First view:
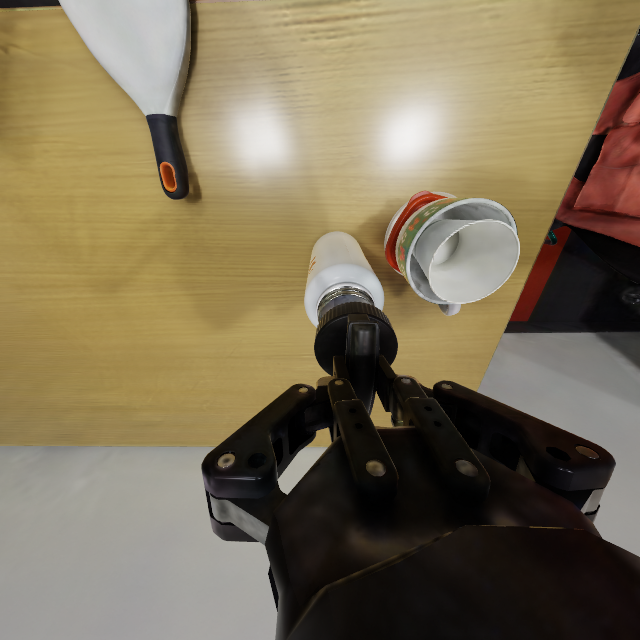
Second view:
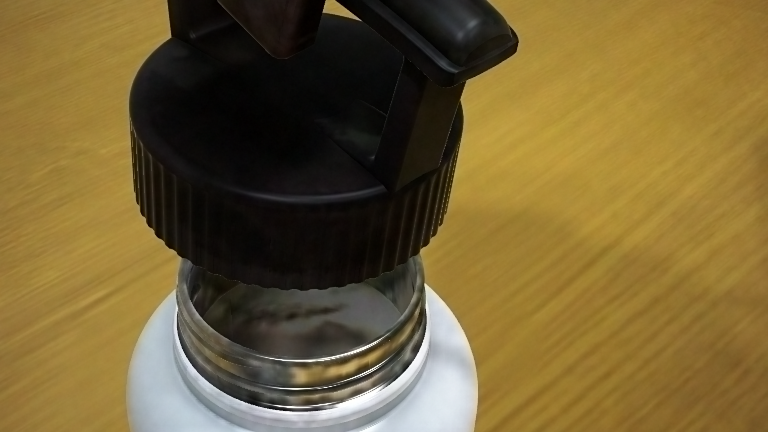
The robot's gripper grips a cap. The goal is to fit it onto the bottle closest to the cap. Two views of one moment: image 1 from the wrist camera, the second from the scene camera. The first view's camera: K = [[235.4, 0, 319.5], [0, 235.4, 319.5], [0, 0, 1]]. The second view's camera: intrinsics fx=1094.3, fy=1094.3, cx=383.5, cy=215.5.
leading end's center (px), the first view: (353, 335)
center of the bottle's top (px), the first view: (347, 320)
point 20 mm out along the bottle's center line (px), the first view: (349, 331)
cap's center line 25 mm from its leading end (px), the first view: (355, 352)
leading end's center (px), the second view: (293, 181)
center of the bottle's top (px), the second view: (302, 268)
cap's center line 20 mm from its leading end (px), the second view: (298, 106)
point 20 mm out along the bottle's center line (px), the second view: (303, 204)
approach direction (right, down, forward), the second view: [-0.05, 0.75, 0.66]
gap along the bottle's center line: 28.6 mm
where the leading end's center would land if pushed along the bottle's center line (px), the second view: (293, 275)
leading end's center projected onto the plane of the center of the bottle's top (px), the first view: (350, 319)
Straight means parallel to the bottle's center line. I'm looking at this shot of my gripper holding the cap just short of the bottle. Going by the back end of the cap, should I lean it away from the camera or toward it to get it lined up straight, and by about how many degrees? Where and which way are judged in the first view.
Away from the camera, 3°
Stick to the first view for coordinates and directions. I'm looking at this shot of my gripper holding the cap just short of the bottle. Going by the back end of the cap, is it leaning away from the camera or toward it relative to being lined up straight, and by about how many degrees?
Toward the camera, 3°
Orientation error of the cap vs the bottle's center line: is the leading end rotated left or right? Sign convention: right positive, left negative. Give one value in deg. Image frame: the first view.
1
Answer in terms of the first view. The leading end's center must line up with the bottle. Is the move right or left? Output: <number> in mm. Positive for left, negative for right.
3.1
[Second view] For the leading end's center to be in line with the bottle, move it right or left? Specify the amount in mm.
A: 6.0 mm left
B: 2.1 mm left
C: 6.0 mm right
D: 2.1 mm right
D
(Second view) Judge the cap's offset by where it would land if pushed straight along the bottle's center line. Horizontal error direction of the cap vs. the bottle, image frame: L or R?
L
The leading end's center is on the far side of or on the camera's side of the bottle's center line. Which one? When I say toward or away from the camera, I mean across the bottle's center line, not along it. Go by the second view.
camera's side
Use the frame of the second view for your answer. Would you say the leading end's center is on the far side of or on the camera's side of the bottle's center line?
camera's side
